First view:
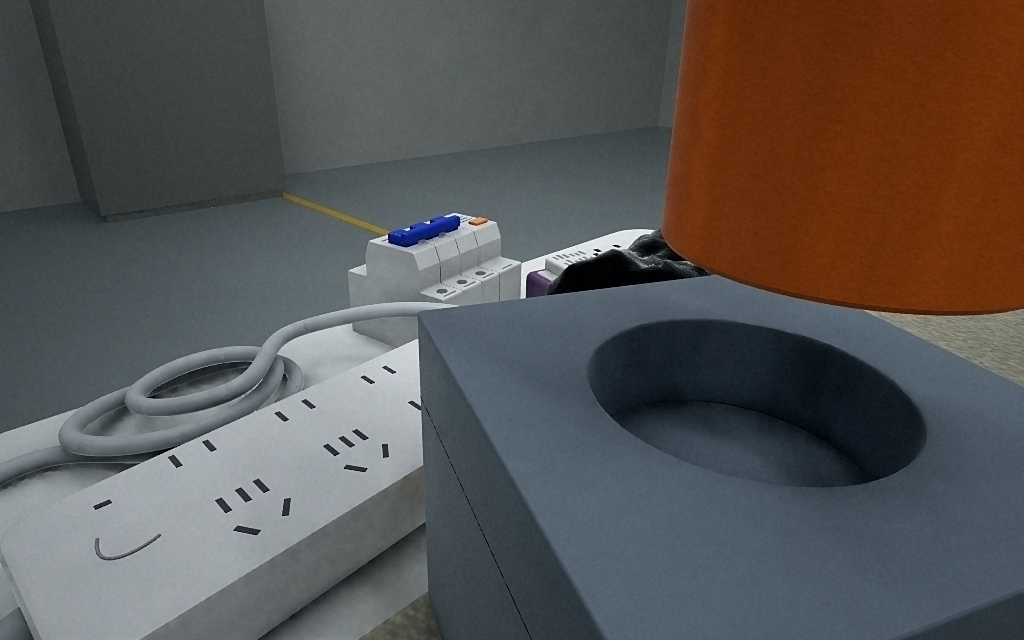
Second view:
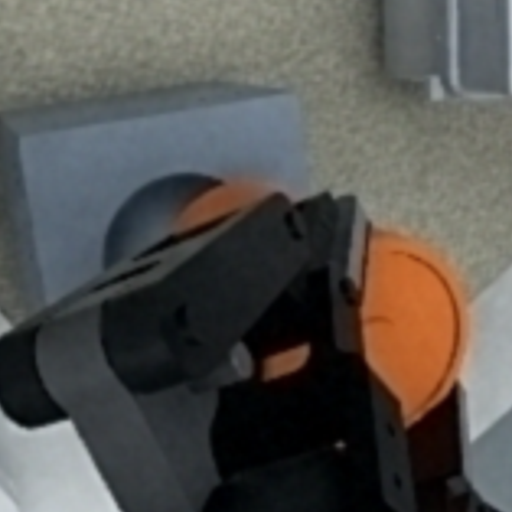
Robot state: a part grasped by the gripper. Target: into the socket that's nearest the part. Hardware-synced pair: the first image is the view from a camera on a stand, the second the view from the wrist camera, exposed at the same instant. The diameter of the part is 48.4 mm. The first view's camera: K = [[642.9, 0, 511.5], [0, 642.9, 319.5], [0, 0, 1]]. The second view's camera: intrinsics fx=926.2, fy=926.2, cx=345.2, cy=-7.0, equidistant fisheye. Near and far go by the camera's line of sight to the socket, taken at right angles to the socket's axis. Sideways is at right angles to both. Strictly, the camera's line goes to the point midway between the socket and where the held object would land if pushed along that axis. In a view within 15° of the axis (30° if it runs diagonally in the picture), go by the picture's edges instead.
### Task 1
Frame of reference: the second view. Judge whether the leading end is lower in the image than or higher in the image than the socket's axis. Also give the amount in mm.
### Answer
higher, 3 mm
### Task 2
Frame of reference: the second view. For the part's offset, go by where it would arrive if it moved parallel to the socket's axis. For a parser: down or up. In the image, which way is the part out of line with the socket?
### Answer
up
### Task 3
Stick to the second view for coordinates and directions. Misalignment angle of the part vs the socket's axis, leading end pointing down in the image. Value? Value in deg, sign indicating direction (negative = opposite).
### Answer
0
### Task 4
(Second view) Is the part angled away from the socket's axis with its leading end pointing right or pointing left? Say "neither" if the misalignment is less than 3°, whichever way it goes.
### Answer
neither
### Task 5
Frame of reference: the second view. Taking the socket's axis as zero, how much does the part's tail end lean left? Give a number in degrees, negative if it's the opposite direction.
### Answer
1
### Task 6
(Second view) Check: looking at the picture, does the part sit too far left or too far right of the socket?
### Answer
Too far right
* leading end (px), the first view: (838, 248)
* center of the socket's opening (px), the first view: (745, 383)
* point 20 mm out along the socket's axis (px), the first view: (768, 271)
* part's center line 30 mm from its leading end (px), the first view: (893, 8)
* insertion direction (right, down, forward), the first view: [-0.02, 0.91, 0.42]
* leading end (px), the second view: (243, 262)
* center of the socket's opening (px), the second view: (184, 256)
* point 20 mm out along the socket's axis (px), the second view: (205, 271)
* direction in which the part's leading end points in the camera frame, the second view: [-0.44, 0.04, 0.90]
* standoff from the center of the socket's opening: 27 mm
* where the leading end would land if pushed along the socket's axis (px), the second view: (212, 243)
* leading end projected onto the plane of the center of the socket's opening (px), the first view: (797, 411)
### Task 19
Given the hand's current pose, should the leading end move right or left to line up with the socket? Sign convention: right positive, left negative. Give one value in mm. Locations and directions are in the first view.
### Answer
-8
